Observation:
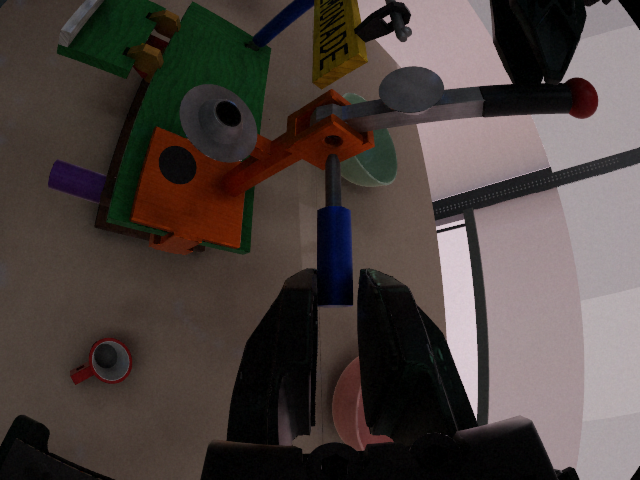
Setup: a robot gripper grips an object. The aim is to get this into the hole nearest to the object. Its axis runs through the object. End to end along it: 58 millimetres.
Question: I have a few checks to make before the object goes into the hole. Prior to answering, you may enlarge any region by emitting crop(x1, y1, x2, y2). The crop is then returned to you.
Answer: crop(280, 110, 400, 230)
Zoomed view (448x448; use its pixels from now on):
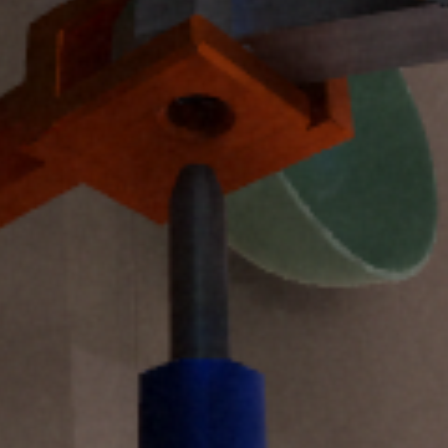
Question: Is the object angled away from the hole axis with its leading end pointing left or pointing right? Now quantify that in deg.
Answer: 0°
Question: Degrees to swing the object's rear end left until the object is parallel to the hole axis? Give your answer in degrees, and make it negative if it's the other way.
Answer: 0
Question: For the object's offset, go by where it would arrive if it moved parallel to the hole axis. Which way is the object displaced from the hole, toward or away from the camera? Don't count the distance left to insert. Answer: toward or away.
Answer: away
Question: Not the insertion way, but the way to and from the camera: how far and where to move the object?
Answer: 5 mm closer to the camera
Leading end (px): (196, 170)
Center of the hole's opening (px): (197, 117)
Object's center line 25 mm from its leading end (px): (200, 387)
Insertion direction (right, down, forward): [0.00, -0.96, 0.29]
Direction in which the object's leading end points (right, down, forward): [0.00, -0.96, 0.29]
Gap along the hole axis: 4 mm
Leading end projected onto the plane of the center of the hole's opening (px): (196, 141)
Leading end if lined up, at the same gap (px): (197, 146)
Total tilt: 0°
